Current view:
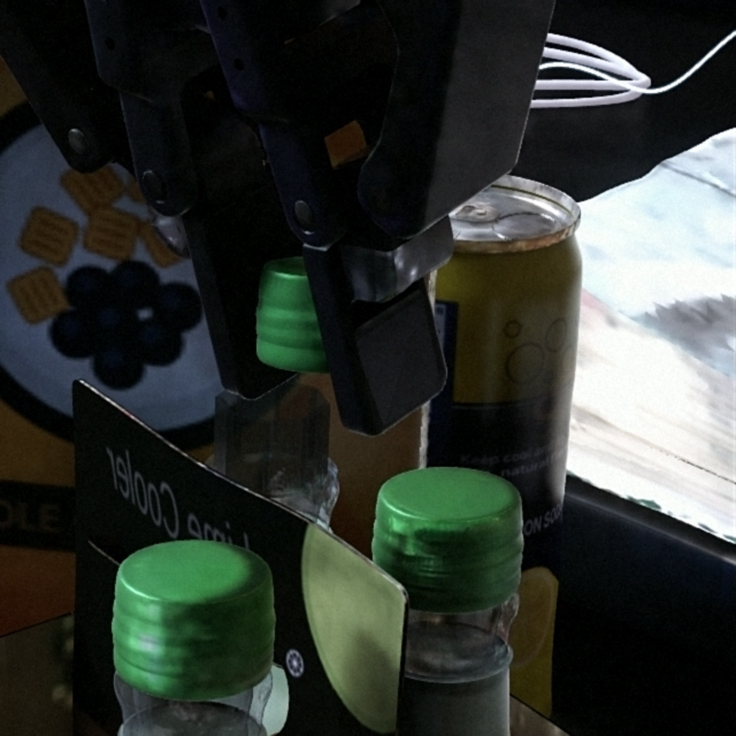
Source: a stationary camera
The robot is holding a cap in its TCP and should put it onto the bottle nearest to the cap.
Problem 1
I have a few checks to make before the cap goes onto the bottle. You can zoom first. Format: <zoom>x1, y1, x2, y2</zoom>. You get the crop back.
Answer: <zoom>190, 240, 530, 580</zoom>
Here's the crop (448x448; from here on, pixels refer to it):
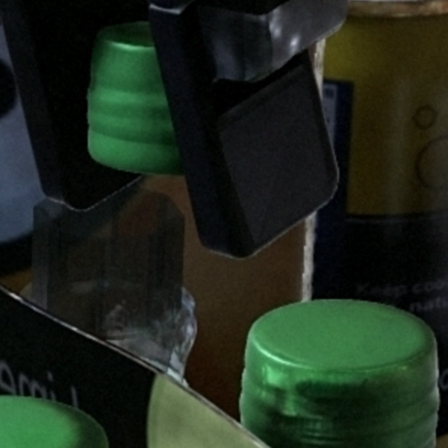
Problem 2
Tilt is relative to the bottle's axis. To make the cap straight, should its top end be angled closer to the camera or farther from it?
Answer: It should be angled closer to the camera.
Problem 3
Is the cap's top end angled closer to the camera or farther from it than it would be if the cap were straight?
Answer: It's angled farther from the camera.
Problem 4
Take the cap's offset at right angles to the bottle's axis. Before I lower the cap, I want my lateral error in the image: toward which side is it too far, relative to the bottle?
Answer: The right.
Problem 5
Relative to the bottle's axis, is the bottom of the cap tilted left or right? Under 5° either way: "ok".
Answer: ok
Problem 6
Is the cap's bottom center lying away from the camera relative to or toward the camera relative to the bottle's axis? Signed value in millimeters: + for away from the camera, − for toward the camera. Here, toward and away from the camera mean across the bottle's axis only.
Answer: -5
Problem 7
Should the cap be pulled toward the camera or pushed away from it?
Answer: pushed
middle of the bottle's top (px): x=108, y=211
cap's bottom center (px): x=180, y=159
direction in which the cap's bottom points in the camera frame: [-0.04, 0.98, 0.20]
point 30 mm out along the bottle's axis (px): x=114, y=9
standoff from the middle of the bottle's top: 10 mm
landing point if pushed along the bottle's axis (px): x=178, y=227
